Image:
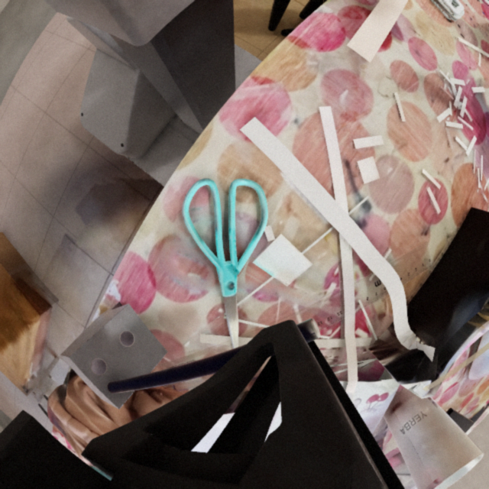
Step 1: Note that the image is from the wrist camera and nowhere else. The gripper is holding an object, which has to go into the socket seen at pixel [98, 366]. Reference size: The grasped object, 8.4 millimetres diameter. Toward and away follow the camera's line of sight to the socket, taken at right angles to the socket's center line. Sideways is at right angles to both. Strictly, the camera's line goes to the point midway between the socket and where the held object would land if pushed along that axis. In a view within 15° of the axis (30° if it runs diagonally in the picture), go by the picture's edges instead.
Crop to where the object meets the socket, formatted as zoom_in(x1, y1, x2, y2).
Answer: zoom_in(60, 330, 160, 430)
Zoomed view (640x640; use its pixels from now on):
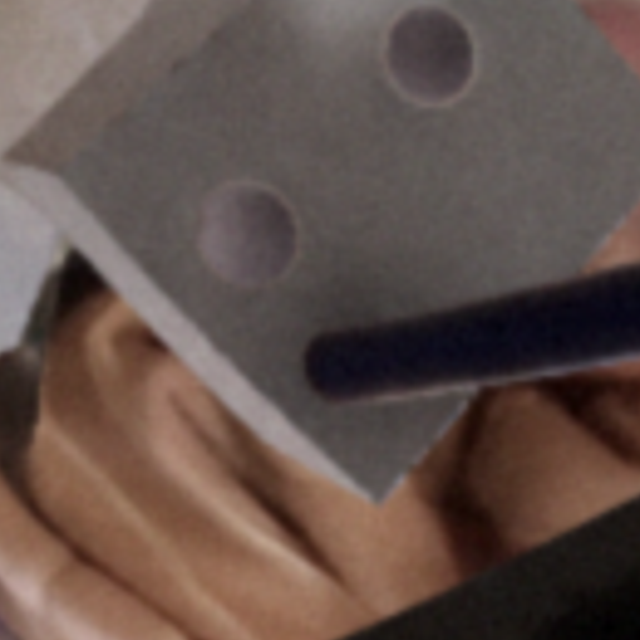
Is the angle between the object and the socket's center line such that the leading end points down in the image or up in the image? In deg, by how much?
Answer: 15.7° down
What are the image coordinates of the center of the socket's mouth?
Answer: (248, 235)
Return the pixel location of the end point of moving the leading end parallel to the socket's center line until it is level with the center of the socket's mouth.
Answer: (321, 362)
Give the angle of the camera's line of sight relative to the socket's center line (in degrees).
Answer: 16.9
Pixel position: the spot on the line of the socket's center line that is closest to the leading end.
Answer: (261, 238)
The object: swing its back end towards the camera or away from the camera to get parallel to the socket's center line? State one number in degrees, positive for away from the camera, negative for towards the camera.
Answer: -8.3
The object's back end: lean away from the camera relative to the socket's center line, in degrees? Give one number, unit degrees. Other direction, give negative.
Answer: 8.3
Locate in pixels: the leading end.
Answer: (335, 368)
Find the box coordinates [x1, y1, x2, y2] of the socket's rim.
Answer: [200, 184, 296, 286]
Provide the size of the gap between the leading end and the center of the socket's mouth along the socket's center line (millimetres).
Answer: 4.5
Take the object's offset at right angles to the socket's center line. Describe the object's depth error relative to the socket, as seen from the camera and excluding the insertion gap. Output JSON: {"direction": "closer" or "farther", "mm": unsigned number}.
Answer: {"direction": "farther", "mm": 11.3}
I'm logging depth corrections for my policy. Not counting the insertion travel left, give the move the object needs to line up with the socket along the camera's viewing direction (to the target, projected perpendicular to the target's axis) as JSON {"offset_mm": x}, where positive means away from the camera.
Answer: {"offset_mm": -11.3}
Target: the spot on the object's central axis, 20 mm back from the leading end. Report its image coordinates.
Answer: (440, 350)
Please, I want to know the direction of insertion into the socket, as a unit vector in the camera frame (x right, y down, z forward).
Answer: [-0.75, 0.34, 0.56]
